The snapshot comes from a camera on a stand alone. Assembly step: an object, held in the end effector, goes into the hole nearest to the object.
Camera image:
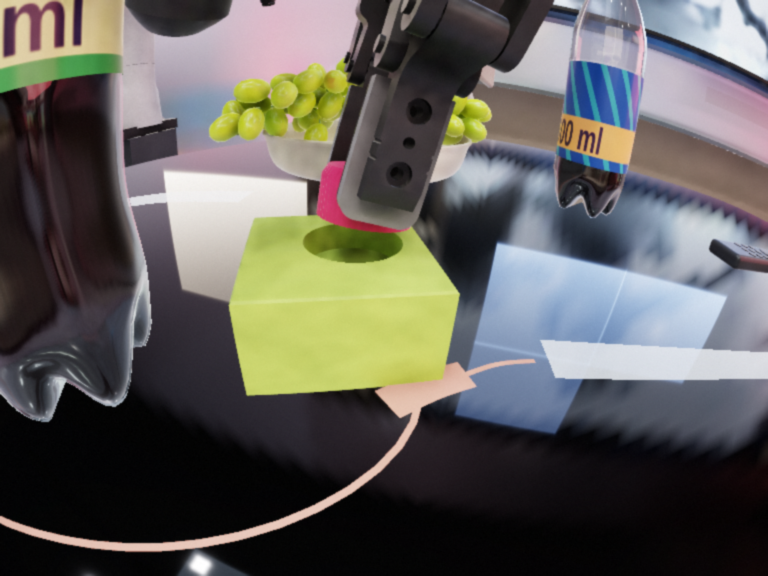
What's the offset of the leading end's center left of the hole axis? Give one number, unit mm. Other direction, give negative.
-3.2

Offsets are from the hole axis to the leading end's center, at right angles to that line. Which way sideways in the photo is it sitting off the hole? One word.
right

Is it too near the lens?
No

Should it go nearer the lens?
Yes

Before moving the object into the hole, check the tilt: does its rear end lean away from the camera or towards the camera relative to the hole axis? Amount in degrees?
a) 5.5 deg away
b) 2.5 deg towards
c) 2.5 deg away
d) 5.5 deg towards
a

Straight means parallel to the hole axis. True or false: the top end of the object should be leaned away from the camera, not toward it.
False

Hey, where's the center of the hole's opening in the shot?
[352, 240]

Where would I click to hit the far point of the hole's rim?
[354, 223]

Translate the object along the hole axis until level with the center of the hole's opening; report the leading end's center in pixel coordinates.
[363, 236]
